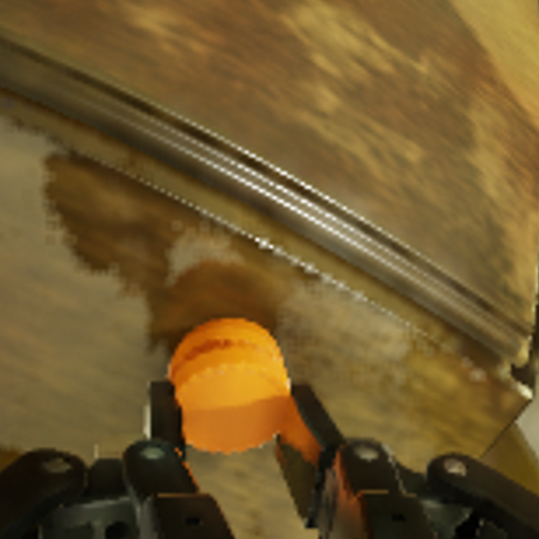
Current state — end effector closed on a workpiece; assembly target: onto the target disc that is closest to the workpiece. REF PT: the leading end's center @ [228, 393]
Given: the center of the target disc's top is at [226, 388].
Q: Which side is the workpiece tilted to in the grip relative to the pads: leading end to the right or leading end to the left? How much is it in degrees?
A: Can't tell exactly from this view: probably between 7 degrees left and 24 degrees right. A closer look or another angle would help.

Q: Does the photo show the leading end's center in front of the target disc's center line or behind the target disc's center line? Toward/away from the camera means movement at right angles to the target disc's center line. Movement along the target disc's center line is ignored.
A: in front

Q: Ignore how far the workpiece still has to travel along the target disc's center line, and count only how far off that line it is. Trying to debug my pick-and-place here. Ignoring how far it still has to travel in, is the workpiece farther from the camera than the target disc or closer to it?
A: Closer

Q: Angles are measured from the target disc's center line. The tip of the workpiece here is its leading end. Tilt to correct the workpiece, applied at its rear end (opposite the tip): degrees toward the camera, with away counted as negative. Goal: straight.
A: 8°

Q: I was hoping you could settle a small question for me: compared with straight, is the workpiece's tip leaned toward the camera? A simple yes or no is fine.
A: Yes

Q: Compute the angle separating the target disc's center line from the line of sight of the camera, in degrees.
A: 35 degrees

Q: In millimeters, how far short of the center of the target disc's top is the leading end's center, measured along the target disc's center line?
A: 7.6 mm

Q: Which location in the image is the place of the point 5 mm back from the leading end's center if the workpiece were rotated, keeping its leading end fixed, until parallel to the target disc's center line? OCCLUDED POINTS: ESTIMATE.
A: [230, 404]

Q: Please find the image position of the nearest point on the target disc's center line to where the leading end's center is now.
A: [228, 405]

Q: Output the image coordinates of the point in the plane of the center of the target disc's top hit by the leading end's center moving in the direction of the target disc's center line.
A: [226, 377]

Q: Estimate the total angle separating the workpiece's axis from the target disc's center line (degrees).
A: 8 degrees
